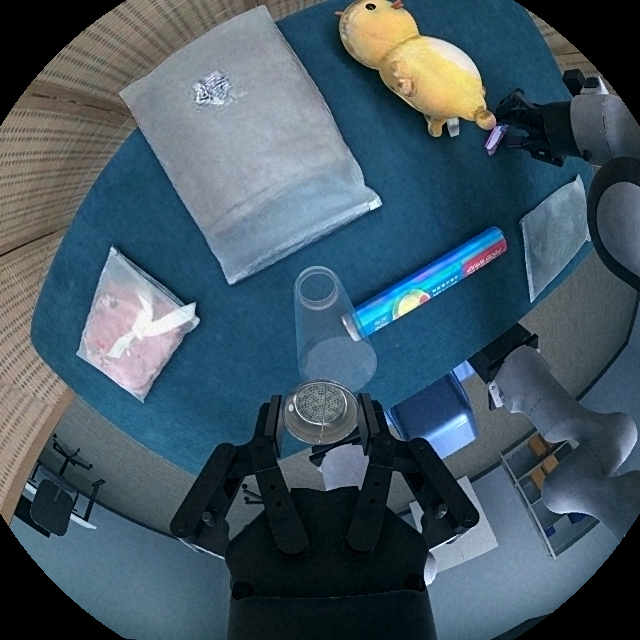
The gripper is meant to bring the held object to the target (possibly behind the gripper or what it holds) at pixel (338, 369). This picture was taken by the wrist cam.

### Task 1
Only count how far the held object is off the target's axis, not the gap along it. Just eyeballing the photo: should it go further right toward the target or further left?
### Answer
It should go further right.

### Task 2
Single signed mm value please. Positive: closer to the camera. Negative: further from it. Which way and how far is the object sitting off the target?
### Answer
6

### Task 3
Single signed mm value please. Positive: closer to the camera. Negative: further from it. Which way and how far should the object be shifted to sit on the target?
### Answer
-6

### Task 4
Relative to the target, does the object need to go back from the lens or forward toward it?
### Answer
Back from the lens, 6 mm.

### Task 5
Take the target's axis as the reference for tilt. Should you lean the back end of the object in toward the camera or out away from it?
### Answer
away

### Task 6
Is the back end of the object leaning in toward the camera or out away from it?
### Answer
toward
